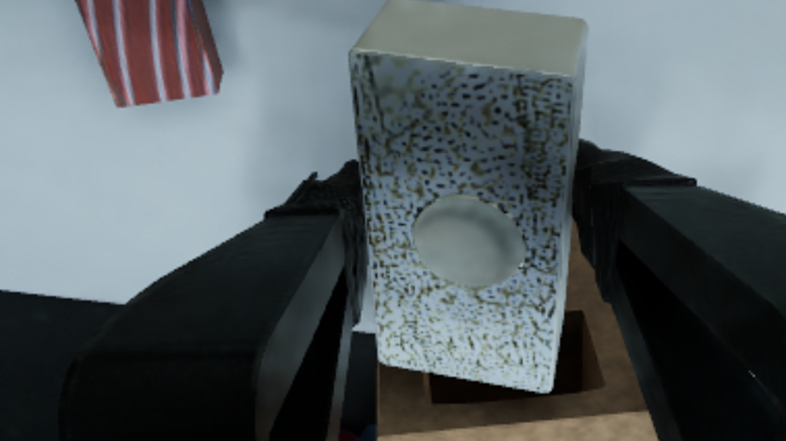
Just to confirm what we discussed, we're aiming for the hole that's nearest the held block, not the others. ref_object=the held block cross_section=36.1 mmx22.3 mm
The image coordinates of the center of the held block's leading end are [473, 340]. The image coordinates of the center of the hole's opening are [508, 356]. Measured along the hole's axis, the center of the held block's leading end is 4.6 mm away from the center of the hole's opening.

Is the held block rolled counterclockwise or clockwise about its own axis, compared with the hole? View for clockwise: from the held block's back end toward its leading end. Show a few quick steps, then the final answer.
Across its leading end, its midline runs from [392, 327] to [557, 355]
Matched to the hole, that would run from [389, 345] to [556, 336]
So it's rolled about 17° clockwise
Answer: Clockwise

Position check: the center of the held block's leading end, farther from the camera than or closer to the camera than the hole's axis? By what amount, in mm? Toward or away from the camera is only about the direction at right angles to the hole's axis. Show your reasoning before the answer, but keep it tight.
Leading end at [473, 340], hole at [508, 356]
Gap along the axis ≈ 4.6 mm
Pushed straight in, it lands at [474, 355]
Its miss has a component of 2.2 px farther from the camera
Scale that way ≈ 3.5 px/mm
Offset = 2.2 / 3.5 = 0.6 mm
Answer: 0.6 mm farther

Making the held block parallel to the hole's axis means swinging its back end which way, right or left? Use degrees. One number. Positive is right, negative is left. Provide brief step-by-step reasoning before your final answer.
Leading end at [473, 340]
50 mm back along its center line: [471, 145]
If it were straight, that would be at [454, 144]
The difference has a component of 17.6 px right
At about 5.6 px/mm, that's 17.6 / 5.6 = 3.1 mm
Its back end leans asin(3.1 / 50) = 4° that way, so its leading end points left
Answer: -4

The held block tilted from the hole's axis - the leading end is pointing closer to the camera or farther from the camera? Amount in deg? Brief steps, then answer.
If it were straight, the held block would be seen about 44° from end-on
It's seen about 43° from end-on
Its back end leans 44 - 43 = 1° closer to the camera, so its leading end points farther from the camera
Answer: 1 deg farther

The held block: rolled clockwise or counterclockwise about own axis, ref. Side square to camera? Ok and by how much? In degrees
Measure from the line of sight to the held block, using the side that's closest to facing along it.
12 deg clockwise

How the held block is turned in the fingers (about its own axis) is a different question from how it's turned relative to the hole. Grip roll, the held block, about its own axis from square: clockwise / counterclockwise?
Clockwise

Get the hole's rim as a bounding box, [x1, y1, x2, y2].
[420, 309, 607, 407]

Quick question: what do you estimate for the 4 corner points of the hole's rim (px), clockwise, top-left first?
[420, 326], [582, 309], [607, 390], [425, 407]

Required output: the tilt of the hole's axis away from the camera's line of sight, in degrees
43

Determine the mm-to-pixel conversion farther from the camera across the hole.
3.5

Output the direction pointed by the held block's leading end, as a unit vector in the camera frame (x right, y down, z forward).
[0.05, 0.82, 0.56]
